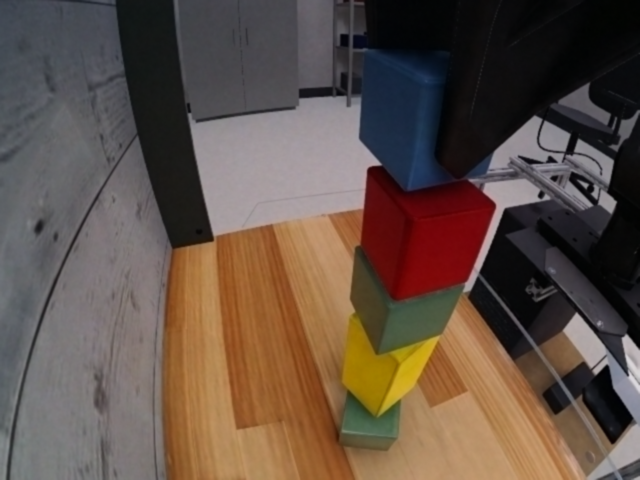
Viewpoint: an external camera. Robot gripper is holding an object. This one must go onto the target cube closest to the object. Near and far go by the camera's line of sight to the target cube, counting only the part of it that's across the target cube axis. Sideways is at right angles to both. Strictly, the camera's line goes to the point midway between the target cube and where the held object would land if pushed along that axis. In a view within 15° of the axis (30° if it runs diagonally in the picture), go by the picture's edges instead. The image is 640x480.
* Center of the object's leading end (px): [421, 156]
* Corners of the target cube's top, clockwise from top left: [363, 165], [443, 159], [501, 206], [411, 220]
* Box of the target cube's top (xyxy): [363, 159, 501, 220]
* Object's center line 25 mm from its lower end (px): [436, 76]
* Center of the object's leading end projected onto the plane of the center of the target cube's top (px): [419, 169]
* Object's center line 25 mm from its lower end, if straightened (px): [433, 73]
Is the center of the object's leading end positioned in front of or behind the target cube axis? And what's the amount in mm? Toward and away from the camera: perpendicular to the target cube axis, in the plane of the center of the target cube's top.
Behind, 7.7 mm
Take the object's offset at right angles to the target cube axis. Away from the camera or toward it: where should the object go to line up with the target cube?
Toward it
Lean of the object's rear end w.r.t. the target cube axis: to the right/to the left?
Right
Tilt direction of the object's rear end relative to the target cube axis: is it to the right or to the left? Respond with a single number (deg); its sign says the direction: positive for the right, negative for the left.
+2
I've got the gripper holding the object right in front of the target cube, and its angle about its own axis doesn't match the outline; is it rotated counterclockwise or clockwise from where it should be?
It's rotated 4° counterclockwise from where it should be.
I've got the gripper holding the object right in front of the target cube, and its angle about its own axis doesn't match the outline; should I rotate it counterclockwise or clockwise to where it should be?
Rotate it 4° clockwise.
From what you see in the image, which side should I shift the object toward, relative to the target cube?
The right
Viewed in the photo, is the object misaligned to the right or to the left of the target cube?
Left
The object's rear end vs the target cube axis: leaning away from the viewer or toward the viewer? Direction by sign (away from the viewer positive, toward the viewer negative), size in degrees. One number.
-8
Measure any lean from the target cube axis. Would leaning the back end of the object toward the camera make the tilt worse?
Yes
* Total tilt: 8 degrees
